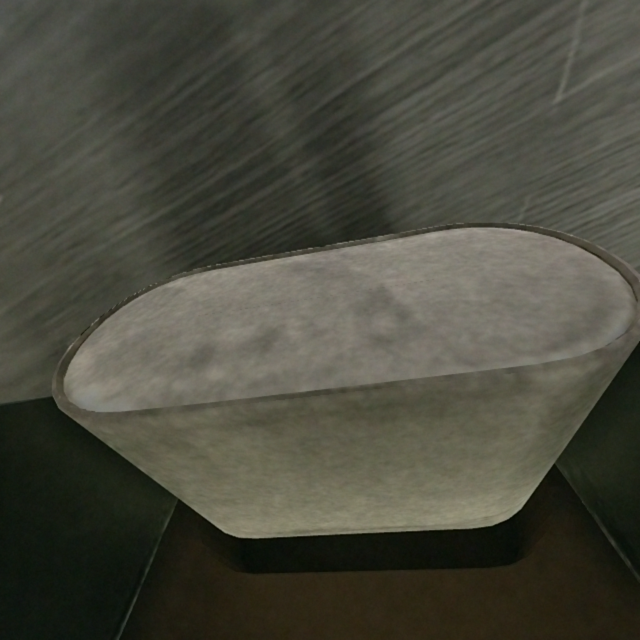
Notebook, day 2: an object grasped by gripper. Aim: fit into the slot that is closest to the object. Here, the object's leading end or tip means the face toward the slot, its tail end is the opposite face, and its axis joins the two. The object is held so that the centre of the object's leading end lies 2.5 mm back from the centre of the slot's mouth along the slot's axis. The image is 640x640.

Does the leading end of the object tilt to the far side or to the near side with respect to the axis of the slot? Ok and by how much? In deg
0°

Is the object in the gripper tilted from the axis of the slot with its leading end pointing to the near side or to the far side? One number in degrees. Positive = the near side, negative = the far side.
0

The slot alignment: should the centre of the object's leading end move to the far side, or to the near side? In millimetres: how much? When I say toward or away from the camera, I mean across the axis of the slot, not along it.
3.2 mm to the near side

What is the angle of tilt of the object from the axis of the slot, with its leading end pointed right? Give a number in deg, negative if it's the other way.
0

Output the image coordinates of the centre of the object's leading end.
(352, 449)

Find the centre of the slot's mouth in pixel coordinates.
(356, 468)

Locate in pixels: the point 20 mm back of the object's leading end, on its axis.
(338, 397)

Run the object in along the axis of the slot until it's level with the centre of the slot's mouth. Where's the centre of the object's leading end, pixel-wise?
(353, 455)

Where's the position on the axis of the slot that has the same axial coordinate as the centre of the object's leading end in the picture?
(355, 463)
